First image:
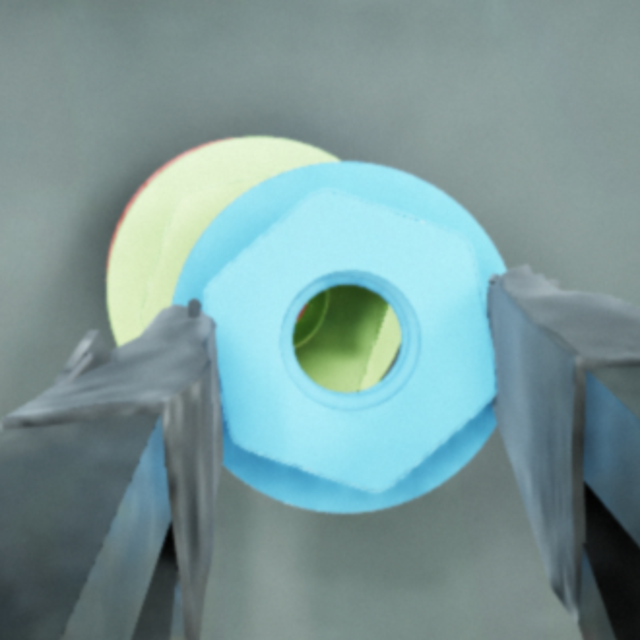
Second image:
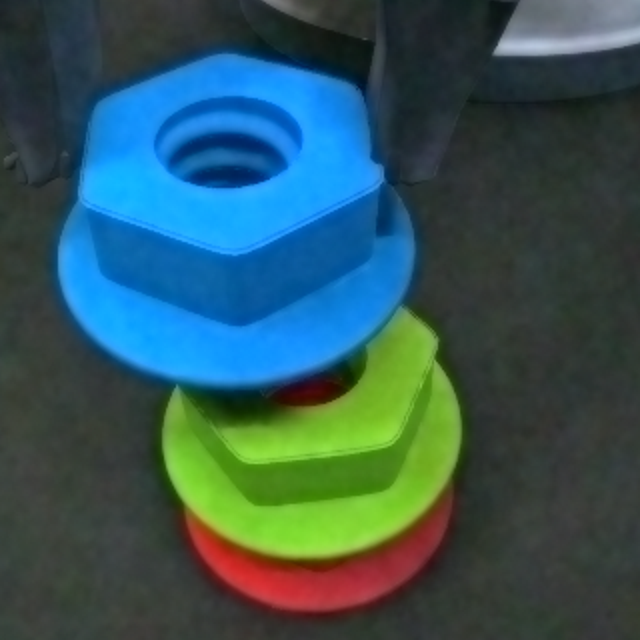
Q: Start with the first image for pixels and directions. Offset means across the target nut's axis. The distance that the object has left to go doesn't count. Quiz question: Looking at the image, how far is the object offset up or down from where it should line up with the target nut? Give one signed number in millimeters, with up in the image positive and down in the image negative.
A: -3.6 mm
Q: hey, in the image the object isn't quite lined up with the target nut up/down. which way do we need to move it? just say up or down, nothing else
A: up
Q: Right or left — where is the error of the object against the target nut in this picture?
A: Right
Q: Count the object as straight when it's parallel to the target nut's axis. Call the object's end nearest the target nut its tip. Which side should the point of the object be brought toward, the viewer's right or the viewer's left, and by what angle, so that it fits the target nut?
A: The viewer's left, 4.5°
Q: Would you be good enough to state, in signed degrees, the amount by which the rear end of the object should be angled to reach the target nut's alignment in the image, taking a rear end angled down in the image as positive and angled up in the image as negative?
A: +2.8°
